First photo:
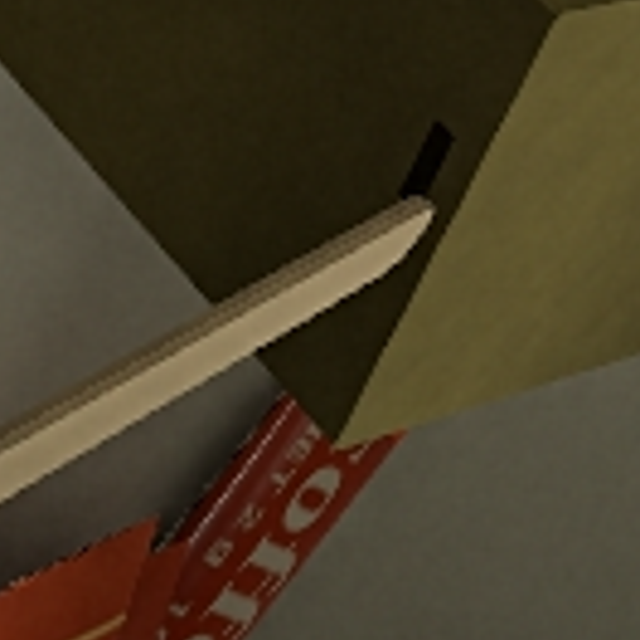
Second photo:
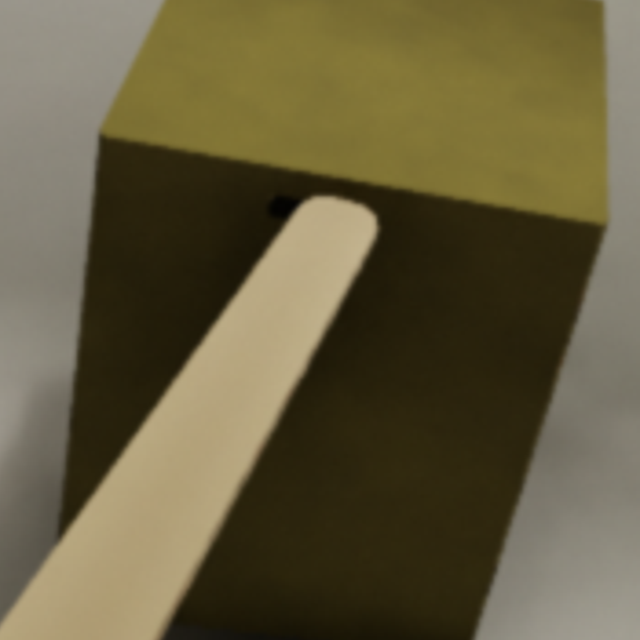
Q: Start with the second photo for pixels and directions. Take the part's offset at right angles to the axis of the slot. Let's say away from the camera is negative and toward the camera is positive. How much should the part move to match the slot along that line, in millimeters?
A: -2.7 mm
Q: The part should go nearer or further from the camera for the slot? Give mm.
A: Further, 2.7 mm.
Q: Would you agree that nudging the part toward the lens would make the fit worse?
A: Yes
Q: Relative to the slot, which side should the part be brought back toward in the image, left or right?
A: Left
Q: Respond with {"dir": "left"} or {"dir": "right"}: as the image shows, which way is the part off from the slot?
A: {"dir": "right"}
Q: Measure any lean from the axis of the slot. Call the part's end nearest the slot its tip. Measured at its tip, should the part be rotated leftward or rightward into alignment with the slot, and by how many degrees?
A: Leftward, 8°
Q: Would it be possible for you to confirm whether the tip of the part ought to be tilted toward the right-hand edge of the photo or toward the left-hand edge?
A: It ought to be tilted toward the left-hand edge.
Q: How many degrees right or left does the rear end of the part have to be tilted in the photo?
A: 8° right.
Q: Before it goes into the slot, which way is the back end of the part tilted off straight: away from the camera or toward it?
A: The back end is tilted 16° toward the camera.
